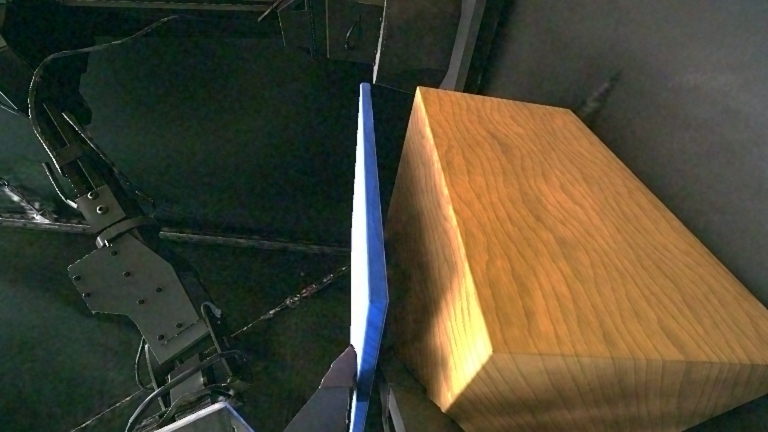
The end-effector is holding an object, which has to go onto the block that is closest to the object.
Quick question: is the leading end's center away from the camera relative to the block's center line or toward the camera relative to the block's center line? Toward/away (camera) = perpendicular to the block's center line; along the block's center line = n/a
away
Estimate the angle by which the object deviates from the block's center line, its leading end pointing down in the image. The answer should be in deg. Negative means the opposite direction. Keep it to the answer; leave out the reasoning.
-3.3
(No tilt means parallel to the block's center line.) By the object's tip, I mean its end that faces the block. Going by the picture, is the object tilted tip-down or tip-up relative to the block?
tip-up
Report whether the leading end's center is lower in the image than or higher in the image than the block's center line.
higher
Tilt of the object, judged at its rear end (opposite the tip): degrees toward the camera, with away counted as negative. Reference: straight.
-1.6°
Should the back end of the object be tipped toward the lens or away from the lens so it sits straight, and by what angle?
Toward the lens, 1.6°
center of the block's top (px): [406, 262]
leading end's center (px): [366, 246]
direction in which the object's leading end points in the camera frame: [0.99, 0.04, 0.12]
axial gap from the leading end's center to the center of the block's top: 21.0 mm
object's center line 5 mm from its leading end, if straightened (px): [357, 245]
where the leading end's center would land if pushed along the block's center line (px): [401, 249]
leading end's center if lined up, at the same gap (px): [367, 258]
